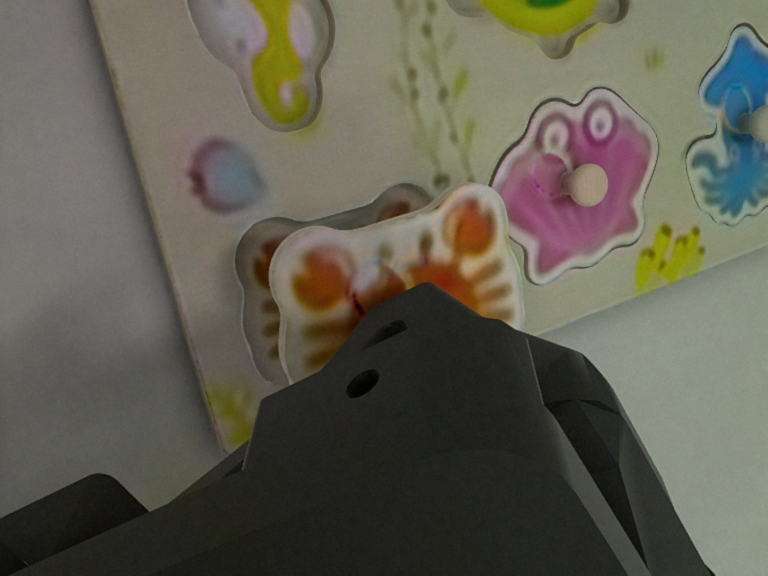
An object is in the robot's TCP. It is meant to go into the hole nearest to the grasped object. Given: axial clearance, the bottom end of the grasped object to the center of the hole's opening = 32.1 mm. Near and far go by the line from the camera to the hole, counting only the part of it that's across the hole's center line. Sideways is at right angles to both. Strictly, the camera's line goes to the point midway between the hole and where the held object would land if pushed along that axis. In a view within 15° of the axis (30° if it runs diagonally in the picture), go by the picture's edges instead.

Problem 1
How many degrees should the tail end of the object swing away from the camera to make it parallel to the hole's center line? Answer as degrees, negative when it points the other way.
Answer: 1

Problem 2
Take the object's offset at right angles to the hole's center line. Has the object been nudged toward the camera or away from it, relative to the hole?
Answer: Toward it

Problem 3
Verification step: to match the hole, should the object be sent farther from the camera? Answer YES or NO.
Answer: YES

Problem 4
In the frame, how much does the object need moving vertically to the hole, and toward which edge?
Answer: 1.1 mm, toward the bottom edge

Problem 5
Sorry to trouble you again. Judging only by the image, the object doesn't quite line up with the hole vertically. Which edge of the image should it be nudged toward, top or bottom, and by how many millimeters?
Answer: Bottom, 1.1 mm

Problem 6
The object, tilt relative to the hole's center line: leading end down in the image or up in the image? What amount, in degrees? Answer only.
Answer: up, 1°
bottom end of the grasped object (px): (401, 300)
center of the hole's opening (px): (350, 283)
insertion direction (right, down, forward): [-0.48, -0.19, 0.86]
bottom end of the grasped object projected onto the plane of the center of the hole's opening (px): (338, 273)
